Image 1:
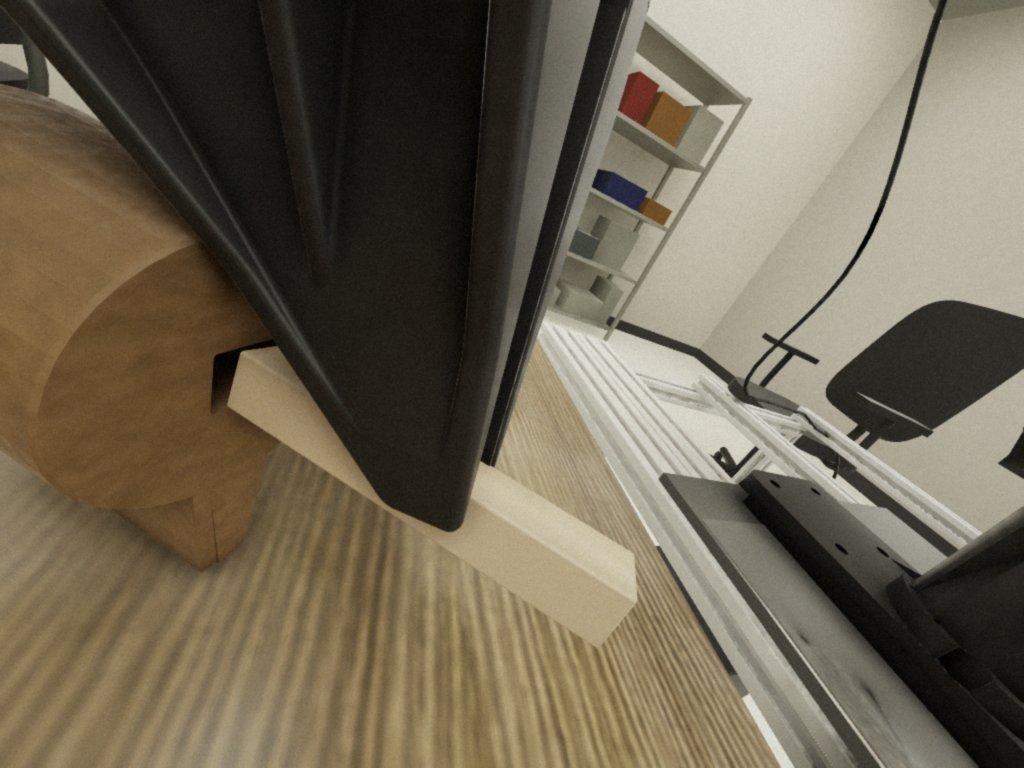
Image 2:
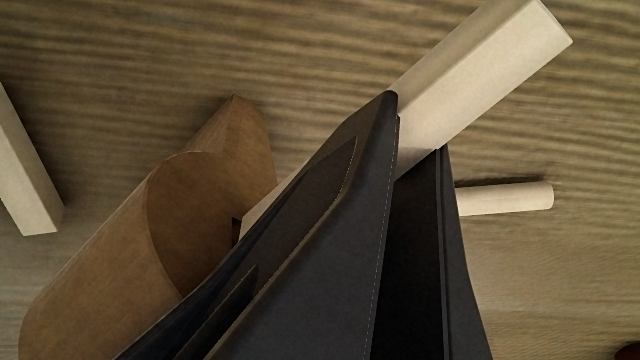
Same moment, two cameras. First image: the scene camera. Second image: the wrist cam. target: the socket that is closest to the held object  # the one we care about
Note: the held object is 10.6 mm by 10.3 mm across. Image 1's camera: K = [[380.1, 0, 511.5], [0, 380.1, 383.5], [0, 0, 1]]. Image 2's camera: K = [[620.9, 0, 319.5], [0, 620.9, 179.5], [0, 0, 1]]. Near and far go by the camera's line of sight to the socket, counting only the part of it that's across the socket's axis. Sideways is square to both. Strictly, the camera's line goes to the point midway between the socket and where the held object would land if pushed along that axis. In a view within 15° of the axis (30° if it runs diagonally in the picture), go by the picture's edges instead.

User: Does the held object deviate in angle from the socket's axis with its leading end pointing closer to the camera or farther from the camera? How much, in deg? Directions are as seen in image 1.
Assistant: Farther, 0.5 deg
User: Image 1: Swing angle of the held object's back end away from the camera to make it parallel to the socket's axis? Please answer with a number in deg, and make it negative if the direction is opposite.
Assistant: +0.5
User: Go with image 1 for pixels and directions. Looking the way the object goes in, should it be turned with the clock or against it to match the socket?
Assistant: Against it
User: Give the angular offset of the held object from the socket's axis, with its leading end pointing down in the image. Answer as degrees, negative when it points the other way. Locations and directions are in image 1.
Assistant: -0.6
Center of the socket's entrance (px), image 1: (245, 374)
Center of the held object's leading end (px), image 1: (260, 373)
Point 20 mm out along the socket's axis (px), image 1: (341, 434)
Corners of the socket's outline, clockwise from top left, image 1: (213, 355), (279, 337), (271, 390), (210, 415)
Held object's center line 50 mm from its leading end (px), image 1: (513, 533)
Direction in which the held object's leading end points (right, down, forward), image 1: [-0.86, -0.50, 0.12]
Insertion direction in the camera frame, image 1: [-0.86, -0.49, 0.11]
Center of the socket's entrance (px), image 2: (254, 248)
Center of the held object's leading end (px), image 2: (259, 246)
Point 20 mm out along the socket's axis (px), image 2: (320, 191)
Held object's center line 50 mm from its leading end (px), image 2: (452, 84)
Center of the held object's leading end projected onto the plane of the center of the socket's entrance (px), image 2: (251, 252)
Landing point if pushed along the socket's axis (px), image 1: (250, 366)
